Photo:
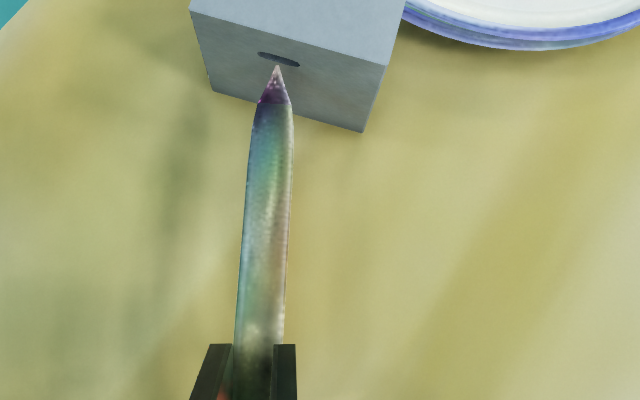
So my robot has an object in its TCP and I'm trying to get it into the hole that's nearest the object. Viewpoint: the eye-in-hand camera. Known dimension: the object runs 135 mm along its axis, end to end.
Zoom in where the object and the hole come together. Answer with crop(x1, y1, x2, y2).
crop(150, 10, 330, 190)
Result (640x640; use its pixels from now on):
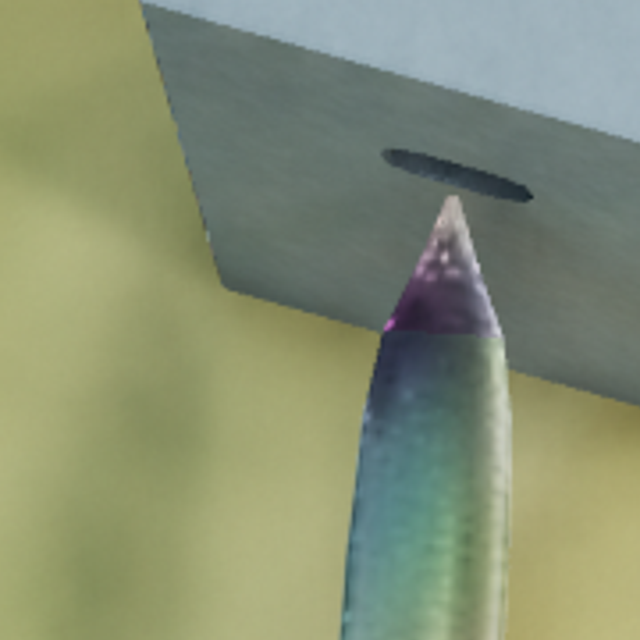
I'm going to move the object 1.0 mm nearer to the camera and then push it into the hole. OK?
No. Tilt the object's rear end 13 deg to the left, pivoting on its leading end. Then make that move, and push it straight in.
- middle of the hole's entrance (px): (456, 175)
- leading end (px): (453, 195)
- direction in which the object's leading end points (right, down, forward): [0.05, -0.97, 0.24]
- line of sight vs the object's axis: 62 deg
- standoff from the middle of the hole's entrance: 1.7 mm
